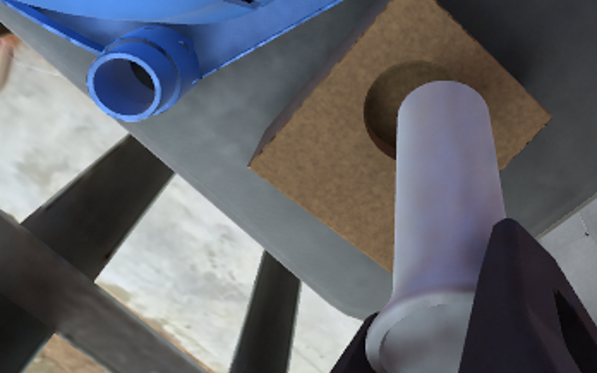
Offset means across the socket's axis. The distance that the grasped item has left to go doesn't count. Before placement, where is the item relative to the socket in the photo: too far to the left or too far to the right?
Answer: It's too far to the right.
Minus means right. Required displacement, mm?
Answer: 6.0 mm
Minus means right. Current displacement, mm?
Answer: -6.0 mm
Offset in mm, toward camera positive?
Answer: 1.3 mm
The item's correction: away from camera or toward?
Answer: Away from the camera.
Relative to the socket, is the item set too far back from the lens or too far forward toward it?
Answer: Too far forward toward the lens, 1.3 mm.
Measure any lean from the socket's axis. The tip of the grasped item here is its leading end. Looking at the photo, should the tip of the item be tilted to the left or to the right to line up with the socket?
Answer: To the left.
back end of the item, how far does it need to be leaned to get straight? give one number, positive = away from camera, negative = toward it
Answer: -18°
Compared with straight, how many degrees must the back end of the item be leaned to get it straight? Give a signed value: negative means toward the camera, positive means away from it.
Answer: -18°
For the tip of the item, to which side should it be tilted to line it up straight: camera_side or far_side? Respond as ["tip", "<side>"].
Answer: ["tip", "far_side"]
